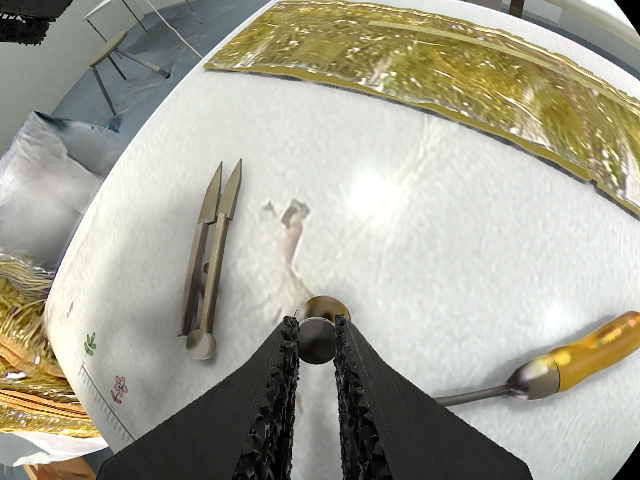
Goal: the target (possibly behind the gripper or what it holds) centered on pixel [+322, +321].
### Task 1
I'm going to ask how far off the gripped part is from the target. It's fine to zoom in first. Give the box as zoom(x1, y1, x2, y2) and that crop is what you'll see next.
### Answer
zoom(260, 240, 420, 400)
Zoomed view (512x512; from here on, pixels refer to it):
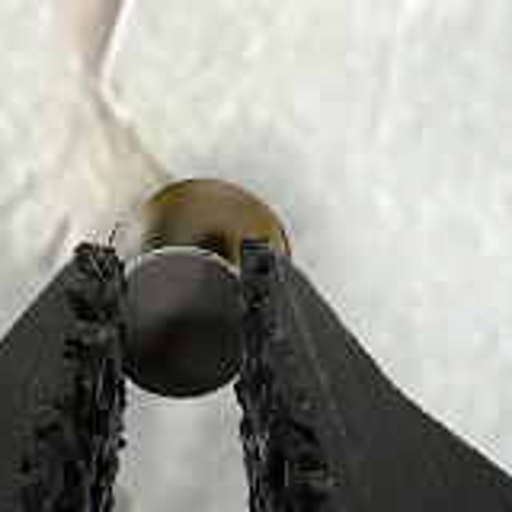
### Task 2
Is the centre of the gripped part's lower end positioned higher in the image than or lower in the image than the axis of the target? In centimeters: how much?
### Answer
0.8 cm lower
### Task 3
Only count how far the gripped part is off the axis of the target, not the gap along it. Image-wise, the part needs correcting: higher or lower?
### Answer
Higher
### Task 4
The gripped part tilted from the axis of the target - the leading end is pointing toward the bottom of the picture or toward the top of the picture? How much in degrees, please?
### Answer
14.7 deg up
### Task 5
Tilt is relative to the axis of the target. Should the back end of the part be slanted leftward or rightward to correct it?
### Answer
It should be slanted leftward.
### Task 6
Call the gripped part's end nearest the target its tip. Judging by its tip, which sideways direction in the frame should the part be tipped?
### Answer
Right
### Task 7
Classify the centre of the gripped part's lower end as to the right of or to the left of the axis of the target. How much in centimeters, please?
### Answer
0.3 cm right
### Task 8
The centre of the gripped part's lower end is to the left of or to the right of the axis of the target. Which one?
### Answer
right
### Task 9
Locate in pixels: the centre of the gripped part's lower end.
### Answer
[181, 318]
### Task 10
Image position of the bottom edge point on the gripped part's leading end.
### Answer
[181, 388]
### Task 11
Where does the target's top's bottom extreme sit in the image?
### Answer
[201, 342]
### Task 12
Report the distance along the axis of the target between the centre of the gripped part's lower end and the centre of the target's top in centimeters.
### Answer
Unclear when looking along the axis: about 2.3 to 3.7 cm. A look from the side would settle it.
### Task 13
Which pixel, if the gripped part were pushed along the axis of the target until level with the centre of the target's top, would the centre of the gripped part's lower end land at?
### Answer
[224, 318]
